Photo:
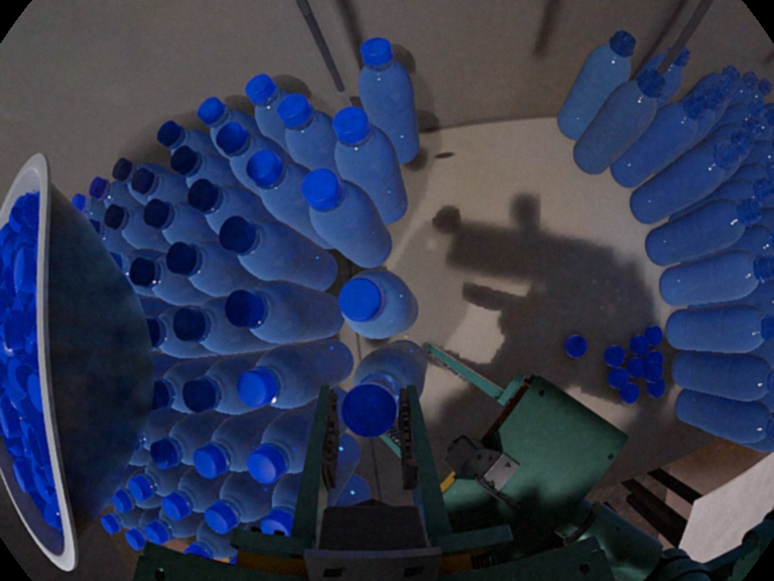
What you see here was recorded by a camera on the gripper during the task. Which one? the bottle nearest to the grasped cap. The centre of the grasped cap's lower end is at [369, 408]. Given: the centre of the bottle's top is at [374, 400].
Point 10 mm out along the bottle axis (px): [371, 404]

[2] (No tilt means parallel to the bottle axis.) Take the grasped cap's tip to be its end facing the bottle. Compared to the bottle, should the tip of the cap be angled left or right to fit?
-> Right.

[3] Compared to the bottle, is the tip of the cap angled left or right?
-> Left.
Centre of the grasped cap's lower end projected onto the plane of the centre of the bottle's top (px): [378, 396]

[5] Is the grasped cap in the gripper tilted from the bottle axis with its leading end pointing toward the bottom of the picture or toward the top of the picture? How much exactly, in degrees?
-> Down, 9 degrees

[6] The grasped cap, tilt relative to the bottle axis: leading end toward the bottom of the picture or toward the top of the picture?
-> Down
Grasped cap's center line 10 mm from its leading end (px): [369, 410]
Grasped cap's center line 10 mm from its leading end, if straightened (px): [365, 413]

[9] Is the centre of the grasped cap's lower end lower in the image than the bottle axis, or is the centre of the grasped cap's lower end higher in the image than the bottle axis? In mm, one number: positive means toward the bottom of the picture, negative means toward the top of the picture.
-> -2.8

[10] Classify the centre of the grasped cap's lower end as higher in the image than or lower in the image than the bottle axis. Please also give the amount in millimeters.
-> Higher, 2.8 mm
